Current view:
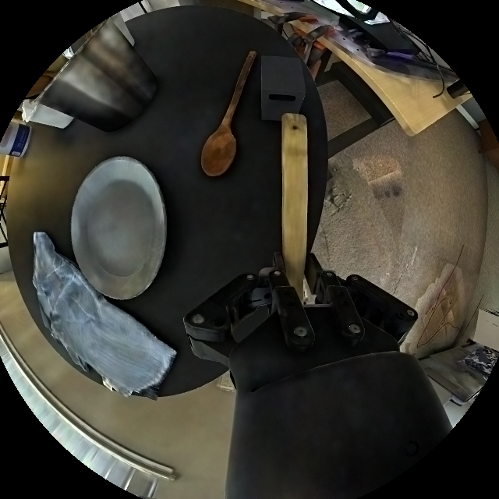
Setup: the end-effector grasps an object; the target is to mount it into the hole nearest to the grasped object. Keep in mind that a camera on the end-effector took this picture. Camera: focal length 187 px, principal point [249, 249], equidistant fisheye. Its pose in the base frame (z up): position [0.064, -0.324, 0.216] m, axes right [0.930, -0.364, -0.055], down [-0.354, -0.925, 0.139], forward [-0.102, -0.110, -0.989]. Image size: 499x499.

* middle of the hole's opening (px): [282, 97]
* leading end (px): [294, 114]
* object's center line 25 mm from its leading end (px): [295, 134]
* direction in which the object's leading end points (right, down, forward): [0.04, -1.00, -0.07]
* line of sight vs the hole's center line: 51 degrees
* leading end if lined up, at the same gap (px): [283, 112]
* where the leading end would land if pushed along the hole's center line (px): [292, 100]

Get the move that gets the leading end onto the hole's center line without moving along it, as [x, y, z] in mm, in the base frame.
[-10.6, 4.4, 3.3]

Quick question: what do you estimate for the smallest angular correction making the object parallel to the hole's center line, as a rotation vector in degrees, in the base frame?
[4, -1, 1]

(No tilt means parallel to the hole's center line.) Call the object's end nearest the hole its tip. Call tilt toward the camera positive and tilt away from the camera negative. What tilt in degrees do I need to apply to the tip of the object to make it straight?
+4°

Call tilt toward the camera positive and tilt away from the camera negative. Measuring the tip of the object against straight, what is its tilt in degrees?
-4°

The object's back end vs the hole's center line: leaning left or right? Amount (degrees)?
0 degrees

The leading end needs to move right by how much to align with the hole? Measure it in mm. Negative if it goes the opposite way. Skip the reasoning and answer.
-11

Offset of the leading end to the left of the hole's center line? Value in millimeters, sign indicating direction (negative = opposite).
-11

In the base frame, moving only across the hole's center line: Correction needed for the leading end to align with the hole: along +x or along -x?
-x

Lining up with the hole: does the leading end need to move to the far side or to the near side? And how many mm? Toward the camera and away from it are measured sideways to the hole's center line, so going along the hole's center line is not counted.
5 mm to the near side

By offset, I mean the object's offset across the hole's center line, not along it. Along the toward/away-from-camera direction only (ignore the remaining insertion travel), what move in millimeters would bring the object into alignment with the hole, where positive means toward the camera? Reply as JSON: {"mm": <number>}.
{"mm": 5}
